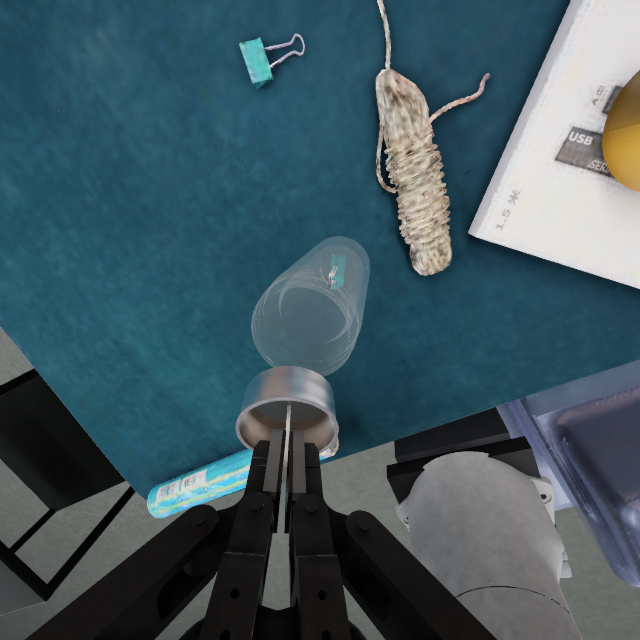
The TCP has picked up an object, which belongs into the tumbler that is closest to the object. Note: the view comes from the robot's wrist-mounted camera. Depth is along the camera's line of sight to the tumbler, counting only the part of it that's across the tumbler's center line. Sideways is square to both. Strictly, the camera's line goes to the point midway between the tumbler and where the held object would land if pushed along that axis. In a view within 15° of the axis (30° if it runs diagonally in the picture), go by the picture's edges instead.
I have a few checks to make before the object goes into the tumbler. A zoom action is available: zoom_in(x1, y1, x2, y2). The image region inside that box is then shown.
zoom_in(190, 270, 500, 580)
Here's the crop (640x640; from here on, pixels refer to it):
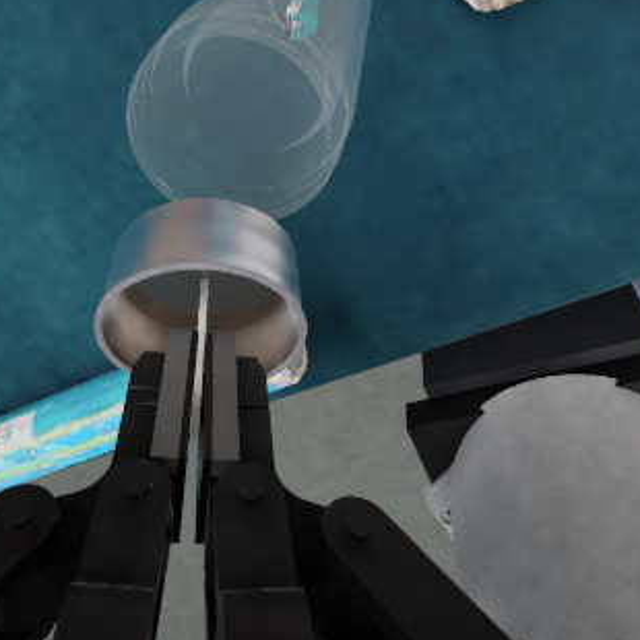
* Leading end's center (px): x=206, y=262
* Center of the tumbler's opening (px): x=230, y=130
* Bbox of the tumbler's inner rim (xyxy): [137, 36, 327, 216]
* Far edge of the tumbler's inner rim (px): x=193, y=205
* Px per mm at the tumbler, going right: 3.6
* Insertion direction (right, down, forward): [0.17, -0.35, 0.92]
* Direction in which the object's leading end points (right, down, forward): [-0.02, -0.60, 0.80]
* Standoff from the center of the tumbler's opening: 24 mm
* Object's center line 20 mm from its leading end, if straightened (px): x=184, y=309
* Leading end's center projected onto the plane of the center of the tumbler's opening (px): x=226, y=217
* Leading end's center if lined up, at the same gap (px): x=209, y=167
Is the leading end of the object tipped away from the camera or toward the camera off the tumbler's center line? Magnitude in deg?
10.8° toward
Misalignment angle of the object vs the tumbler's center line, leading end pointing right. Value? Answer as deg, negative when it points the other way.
-16.3
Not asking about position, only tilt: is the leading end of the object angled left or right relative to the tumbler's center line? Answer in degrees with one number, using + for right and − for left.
-16.3
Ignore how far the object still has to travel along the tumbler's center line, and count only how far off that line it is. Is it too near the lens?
No
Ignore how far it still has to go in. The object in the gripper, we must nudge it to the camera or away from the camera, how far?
To the camera, 26 mm.
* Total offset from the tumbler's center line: 28 mm
